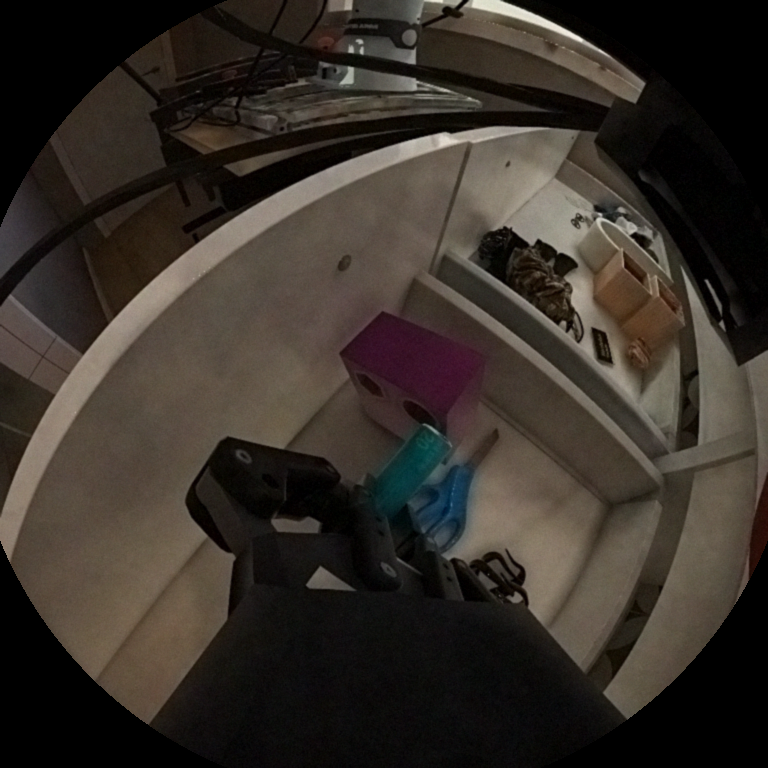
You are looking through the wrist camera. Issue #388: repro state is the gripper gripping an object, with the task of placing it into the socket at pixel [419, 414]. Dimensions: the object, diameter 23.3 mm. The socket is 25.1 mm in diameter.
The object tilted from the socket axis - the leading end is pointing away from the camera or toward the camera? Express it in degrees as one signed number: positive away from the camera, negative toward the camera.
-14

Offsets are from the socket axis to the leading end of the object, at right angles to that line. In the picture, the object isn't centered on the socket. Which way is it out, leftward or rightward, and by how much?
Rightward, 16.2 mm

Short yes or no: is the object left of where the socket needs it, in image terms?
No

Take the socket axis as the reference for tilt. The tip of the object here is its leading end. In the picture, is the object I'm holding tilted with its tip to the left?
No

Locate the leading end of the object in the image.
(438, 433)

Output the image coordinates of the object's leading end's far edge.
(436, 434)

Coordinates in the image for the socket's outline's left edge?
(402, 402)

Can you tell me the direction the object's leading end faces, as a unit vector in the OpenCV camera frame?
[0.64, -0.76, 0.12]

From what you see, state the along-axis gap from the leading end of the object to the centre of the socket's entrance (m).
0.0033 m

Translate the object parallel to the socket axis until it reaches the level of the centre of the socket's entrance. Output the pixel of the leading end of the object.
(441, 429)

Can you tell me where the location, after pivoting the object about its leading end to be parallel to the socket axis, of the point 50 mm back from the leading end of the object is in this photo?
(385, 502)
